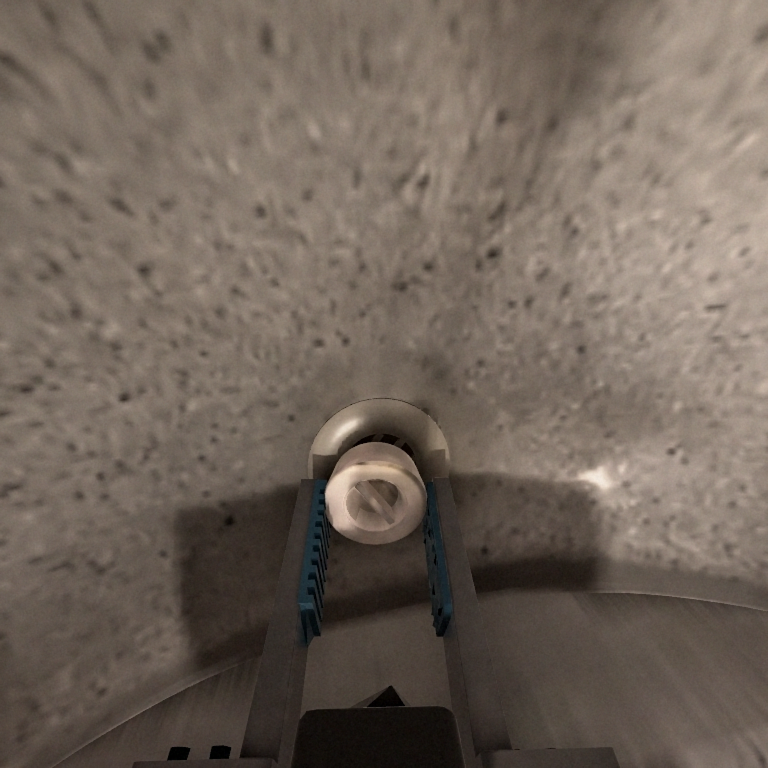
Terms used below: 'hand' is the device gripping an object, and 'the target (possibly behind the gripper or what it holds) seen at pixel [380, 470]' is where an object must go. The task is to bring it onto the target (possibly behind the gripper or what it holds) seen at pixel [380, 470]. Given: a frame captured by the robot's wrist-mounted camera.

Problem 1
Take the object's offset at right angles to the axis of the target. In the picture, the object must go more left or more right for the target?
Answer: More right

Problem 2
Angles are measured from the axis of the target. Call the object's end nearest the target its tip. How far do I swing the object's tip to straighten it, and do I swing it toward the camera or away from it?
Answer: 9°, away from the camera

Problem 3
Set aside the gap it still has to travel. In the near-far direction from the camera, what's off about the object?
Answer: It's too near the camera.

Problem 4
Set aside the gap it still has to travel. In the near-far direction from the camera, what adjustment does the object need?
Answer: Move it farther from the camera.

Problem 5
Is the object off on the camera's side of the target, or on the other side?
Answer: the camera's side

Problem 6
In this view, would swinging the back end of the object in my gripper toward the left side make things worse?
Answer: Yes

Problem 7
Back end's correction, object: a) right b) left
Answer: a

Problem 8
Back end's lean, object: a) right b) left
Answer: b
